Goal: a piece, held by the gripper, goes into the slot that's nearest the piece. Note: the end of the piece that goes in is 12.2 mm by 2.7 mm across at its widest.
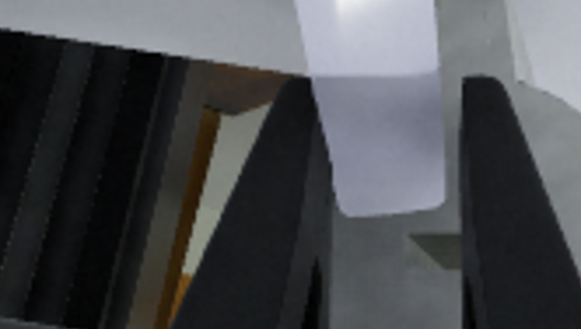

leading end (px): [392, 207]
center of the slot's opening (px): [456, 251]
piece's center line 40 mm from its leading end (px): [385, 64]
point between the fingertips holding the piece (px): [393, 106]
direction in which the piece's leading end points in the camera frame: [0.04, 0.46, 0.89]
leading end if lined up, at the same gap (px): [432, 225]
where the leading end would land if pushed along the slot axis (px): [421, 235]
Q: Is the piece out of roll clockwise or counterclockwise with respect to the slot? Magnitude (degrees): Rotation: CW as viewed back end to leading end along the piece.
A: counterclockwise, 9.0°
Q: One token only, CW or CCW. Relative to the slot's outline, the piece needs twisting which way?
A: CW
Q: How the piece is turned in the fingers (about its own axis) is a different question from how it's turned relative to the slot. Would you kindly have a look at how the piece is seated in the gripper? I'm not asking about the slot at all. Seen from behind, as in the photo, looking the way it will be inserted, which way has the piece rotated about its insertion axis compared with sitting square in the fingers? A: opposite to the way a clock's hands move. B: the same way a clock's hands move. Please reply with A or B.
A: A
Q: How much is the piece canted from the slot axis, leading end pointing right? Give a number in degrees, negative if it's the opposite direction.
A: -12.1
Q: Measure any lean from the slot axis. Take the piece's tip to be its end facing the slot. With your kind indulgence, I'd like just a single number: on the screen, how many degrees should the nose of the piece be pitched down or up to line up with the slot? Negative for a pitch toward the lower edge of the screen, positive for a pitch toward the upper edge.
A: +4.2°
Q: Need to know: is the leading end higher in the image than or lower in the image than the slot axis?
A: higher
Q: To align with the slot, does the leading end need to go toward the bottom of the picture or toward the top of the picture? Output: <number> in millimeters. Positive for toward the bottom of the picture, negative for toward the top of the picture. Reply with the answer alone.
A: +2
